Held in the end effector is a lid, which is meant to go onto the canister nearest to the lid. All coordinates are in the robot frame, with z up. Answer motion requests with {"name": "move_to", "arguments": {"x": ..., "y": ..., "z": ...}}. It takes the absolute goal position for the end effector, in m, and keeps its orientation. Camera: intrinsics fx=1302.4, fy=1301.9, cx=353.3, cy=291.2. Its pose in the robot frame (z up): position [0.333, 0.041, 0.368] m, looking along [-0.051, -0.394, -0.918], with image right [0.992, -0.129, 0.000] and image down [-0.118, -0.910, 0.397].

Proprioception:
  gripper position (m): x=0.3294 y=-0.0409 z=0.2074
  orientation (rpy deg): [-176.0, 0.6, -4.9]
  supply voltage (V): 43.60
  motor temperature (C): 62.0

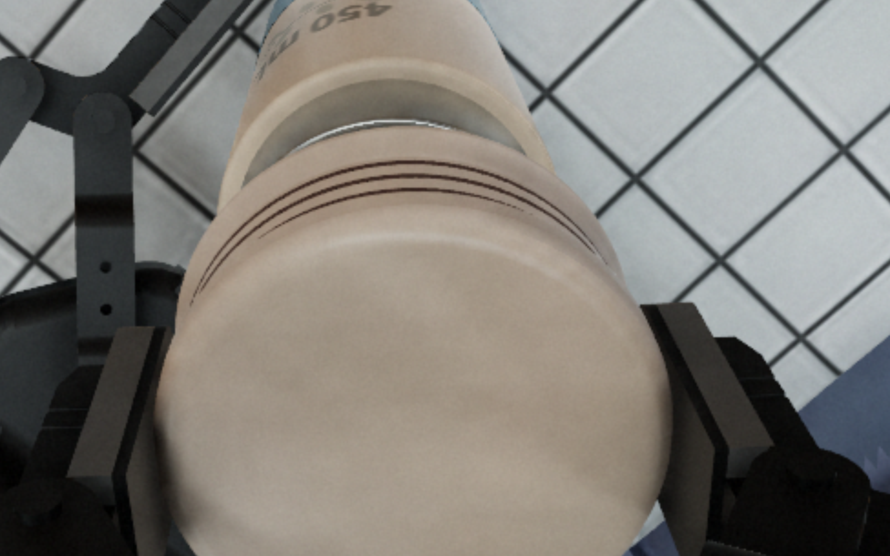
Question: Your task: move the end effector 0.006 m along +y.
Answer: {"name": "move_to", "arguments": {"x": 0.3294, "y": -0.0349, "z": 0.2074}}
